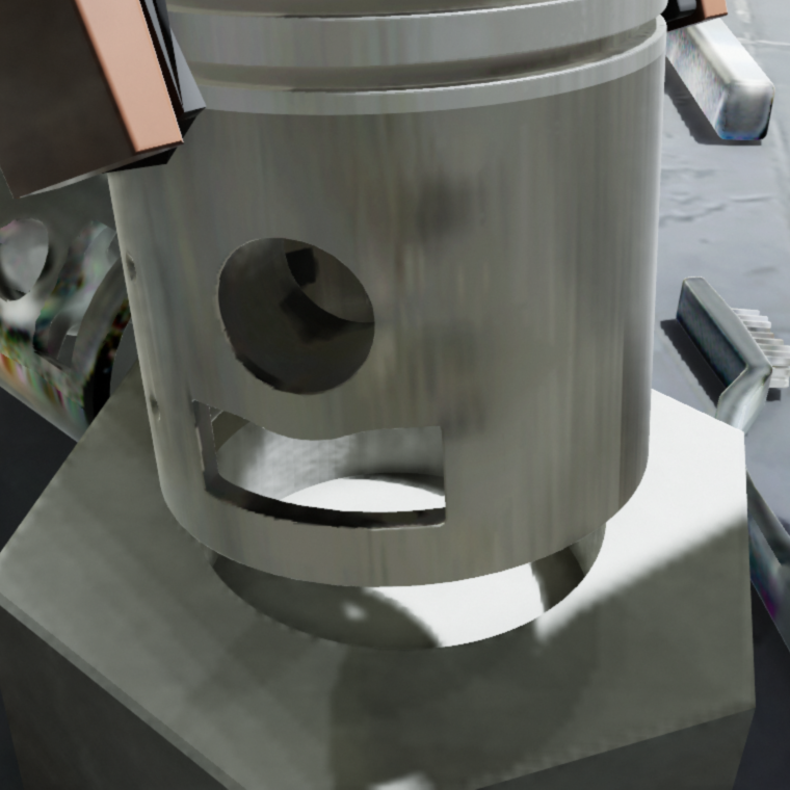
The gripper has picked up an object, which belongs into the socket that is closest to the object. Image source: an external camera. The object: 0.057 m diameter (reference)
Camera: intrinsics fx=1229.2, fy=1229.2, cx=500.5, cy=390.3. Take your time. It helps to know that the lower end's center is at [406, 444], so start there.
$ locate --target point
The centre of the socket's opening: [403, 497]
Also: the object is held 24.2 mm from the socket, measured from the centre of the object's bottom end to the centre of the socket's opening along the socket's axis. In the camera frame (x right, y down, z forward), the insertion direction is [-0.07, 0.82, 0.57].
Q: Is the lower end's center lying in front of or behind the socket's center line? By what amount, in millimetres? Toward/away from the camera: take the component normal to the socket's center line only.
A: 19.1 mm in front
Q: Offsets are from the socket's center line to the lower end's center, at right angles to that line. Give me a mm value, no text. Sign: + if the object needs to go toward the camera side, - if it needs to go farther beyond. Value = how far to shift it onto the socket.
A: -19.1
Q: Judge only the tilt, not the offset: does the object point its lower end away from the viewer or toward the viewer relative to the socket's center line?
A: Toward
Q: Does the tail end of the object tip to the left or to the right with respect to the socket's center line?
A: Left
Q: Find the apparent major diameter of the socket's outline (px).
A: 412
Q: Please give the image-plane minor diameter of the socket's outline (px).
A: 266
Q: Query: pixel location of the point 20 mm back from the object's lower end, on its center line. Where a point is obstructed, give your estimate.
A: [397, 288]
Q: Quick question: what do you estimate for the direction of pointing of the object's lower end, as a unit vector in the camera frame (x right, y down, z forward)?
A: [0.02, 0.89, 0.46]
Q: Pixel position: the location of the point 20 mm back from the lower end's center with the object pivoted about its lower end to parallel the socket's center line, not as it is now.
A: [412, 299]
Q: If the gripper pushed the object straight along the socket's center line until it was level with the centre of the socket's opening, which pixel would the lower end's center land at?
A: [401, 592]
